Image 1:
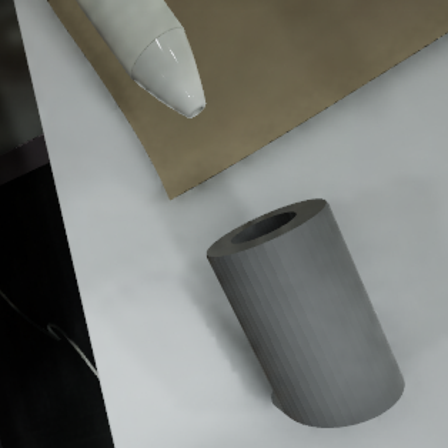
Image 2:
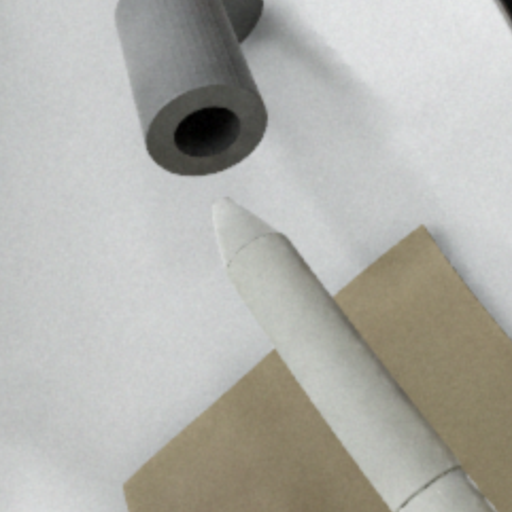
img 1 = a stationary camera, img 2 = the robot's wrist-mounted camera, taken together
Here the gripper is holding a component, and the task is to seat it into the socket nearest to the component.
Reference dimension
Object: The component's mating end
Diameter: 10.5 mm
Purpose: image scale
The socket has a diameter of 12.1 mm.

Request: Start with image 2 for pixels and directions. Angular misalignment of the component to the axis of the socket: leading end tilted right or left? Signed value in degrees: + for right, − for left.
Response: -13

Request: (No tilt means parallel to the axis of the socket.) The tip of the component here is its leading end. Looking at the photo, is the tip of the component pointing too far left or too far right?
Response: It's pointing too far left.

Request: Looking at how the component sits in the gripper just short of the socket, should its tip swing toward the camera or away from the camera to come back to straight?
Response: Its tip should swing 6° away from the camera.

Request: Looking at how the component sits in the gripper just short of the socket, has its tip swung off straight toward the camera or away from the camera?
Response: Its tip has swung 6° toward the camera.

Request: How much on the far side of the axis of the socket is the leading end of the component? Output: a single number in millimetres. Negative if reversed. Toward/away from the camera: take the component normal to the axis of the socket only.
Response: -8.5

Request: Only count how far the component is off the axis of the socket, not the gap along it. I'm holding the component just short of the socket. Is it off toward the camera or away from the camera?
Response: It's off toward the camera.

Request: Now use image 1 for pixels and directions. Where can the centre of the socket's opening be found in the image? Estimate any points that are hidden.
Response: [262, 227]

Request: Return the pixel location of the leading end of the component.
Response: [197, 111]

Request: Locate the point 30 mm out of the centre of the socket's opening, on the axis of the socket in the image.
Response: [190, 72]

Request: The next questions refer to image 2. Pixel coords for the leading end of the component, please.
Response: [220, 204]

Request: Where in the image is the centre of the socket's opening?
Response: [207, 132]

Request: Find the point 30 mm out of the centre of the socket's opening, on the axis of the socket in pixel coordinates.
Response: [255, 266]

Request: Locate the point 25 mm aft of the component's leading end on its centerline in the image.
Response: [310, 332]

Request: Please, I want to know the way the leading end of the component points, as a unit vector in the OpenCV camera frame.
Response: [-0.58, -0.65, 0.48]

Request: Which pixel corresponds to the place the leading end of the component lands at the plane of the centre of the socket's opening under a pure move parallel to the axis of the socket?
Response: [186, 102]

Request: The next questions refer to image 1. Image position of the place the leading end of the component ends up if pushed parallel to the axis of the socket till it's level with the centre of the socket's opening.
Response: [258, 241]
